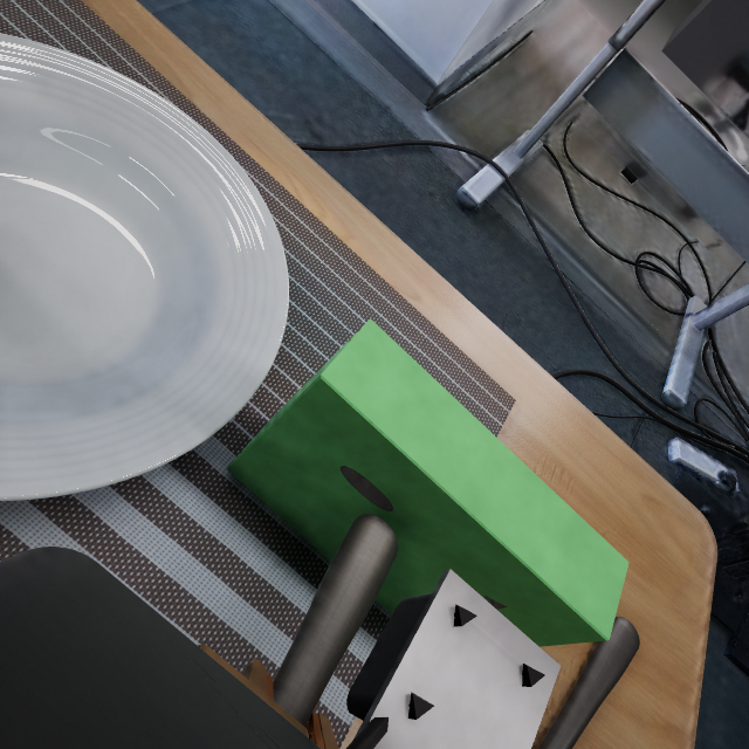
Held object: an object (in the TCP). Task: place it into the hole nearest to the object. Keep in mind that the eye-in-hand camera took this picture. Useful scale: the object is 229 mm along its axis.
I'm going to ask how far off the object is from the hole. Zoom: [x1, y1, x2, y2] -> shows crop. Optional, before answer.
[200, 389, 560, 749]
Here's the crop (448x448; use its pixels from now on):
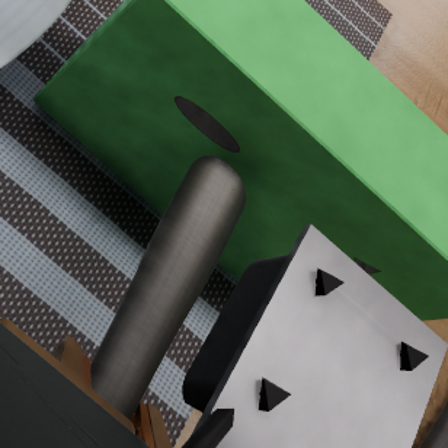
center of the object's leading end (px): [228, 166]
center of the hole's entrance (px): [207, 124]
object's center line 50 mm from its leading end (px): [149, 313]
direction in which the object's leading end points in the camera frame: [0.39, -0.51, 0.77]
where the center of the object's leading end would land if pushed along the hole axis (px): [234, 156]
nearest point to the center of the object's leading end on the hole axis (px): [200, 134]
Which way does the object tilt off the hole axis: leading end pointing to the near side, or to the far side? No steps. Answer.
far side
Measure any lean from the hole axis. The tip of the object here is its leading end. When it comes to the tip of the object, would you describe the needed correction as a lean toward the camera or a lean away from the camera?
Toward
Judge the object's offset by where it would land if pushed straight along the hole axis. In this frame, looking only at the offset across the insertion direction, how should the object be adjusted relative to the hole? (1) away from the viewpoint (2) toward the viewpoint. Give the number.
2
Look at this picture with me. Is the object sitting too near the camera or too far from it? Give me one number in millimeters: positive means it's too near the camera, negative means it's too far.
-6.4 mm
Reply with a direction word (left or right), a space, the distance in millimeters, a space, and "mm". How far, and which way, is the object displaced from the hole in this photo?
right 11.7 mm
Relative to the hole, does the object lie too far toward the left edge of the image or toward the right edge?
It lies too far toward the right edge.
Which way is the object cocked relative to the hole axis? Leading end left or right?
left
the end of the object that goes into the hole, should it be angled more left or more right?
right
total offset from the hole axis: 13.4 mm
